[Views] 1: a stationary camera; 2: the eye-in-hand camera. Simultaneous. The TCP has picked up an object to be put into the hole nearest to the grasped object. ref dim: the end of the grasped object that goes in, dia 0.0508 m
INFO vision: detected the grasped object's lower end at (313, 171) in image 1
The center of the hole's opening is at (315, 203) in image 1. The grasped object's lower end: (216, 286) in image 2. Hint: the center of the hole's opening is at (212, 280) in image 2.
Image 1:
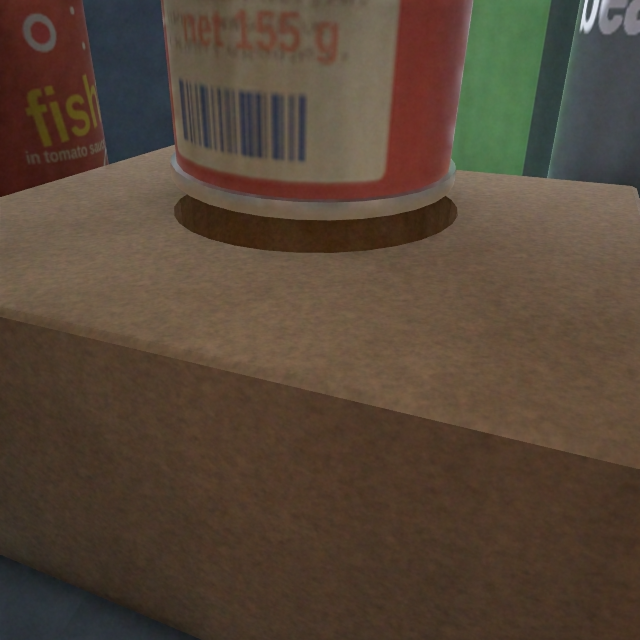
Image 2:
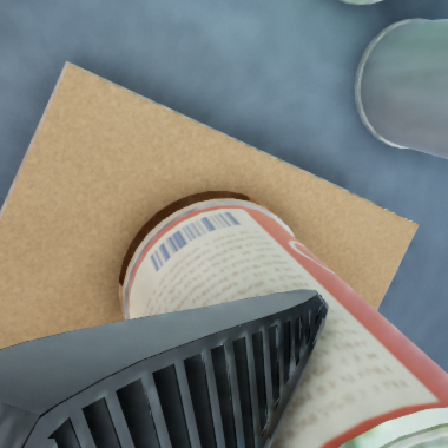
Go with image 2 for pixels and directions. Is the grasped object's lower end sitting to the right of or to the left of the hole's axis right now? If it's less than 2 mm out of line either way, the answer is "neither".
neither
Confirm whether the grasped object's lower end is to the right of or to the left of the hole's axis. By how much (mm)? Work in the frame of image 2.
0.4 mm left
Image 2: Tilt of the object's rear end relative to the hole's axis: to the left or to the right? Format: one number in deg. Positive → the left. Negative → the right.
-1
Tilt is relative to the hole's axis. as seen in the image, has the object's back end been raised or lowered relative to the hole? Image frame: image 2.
it's been lowered.
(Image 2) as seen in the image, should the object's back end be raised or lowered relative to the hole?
it should be raised.
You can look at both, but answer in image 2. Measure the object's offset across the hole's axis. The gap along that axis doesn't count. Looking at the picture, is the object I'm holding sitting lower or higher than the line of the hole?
higher
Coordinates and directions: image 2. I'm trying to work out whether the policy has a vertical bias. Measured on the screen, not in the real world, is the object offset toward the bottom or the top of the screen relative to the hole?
Top
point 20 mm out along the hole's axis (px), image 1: (316, 89)
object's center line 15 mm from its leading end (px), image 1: (315, 84)
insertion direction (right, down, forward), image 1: [-0.01, 0.89, 0.46]
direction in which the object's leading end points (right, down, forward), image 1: [-0.03, 0.86, 0.51]
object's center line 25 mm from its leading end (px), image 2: (246, 335)
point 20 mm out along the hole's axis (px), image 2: (233, 311)
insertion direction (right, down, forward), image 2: [-0.30, -0.20, 0.93]
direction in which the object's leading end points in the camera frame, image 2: [-0.32, -0.25, 0.92]
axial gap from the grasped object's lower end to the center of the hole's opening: 5.8 mm
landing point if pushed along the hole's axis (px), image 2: (210, 278)
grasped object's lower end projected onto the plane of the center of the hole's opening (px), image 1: (313, 202)
